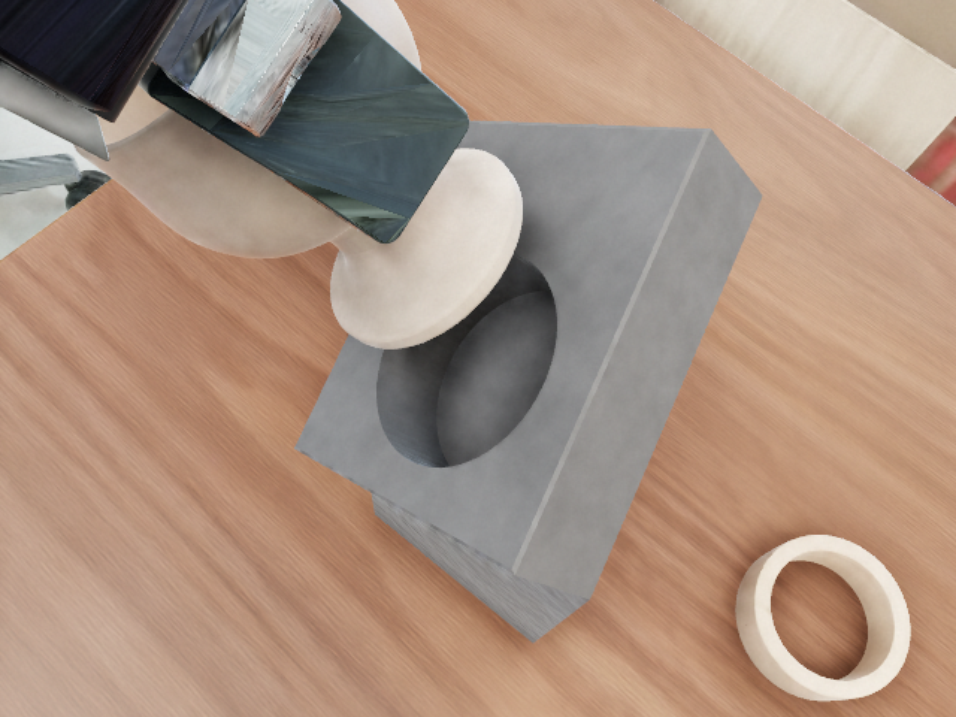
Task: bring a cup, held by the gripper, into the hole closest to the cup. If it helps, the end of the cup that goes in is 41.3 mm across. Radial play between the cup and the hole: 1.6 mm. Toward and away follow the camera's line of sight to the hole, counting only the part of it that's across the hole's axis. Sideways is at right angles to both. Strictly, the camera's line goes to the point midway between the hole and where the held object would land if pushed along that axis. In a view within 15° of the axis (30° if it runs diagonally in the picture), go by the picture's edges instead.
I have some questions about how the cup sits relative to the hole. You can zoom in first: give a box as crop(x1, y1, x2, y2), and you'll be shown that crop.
crop(220, 80, 730, 590)
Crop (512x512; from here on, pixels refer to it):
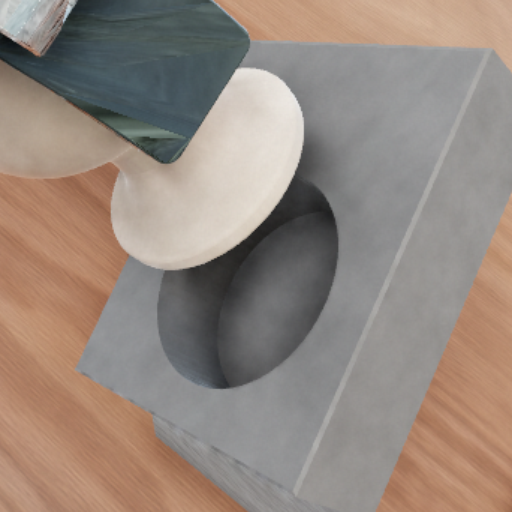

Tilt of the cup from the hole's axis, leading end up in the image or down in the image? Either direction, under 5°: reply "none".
down
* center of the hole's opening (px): (241, 275)
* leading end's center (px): (211, 173)
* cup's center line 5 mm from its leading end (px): (194, 158)
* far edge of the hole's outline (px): (181, 234)
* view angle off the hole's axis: 47°
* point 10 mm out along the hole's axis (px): (206, 255)
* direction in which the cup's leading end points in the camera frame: [0.56, 0.47, 0.68]
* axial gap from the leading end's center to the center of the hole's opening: 15.5 mm
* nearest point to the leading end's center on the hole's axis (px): (186, 243)
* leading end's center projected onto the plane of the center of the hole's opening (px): (263, 209)
